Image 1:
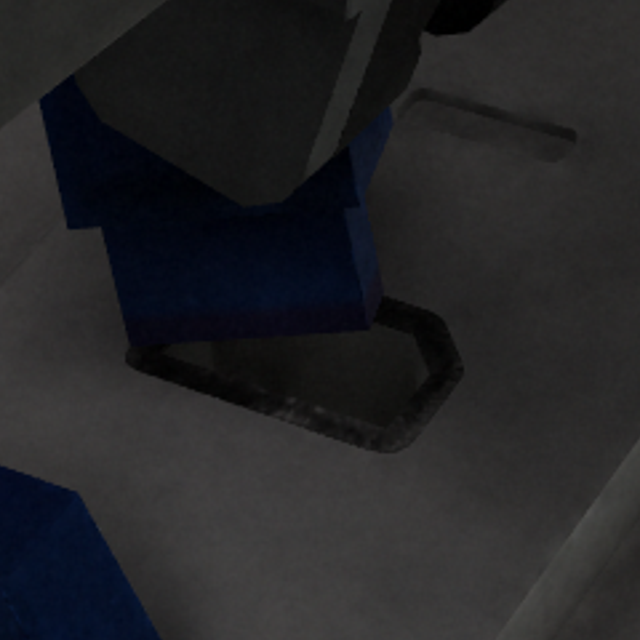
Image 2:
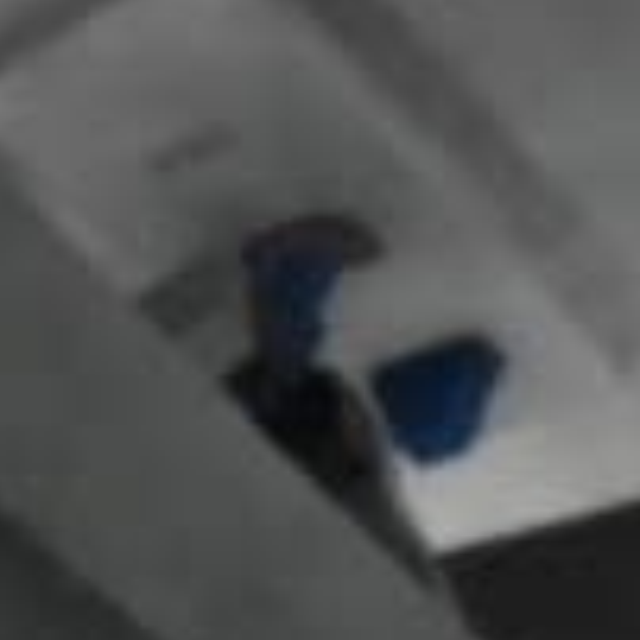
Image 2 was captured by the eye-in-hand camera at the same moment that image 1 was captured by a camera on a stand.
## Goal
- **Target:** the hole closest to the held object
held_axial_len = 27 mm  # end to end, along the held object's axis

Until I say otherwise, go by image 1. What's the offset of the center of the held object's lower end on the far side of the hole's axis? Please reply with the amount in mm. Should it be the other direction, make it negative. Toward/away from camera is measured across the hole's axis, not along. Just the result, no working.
1.6
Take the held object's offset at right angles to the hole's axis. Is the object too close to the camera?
No.
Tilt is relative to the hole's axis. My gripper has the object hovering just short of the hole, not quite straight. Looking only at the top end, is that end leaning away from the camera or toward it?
Away from the camera.
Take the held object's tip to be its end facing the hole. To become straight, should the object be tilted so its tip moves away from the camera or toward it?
It should be tilted so its tip moves away from the camera.
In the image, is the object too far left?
Yes
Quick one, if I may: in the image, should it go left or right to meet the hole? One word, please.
right
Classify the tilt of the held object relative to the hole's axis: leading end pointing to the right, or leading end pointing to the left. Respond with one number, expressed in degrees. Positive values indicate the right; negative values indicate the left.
4
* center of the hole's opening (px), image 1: (305, 348)
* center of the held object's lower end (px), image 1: (260, 312)
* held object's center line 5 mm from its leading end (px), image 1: (247, 251)
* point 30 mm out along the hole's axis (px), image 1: (269, 13)
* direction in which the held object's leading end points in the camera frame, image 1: [0.24, 0.82, 0.53]
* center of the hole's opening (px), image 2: (307, 253)
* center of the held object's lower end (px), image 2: (290, 274)
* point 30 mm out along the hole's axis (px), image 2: (286, 416)
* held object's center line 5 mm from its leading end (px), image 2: (279, 298)
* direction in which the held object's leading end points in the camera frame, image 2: [0.33, -0.73, 0.60]
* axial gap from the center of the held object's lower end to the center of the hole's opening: 2.6 mm
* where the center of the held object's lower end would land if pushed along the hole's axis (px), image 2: (292, 261)
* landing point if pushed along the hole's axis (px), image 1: (263, 338)
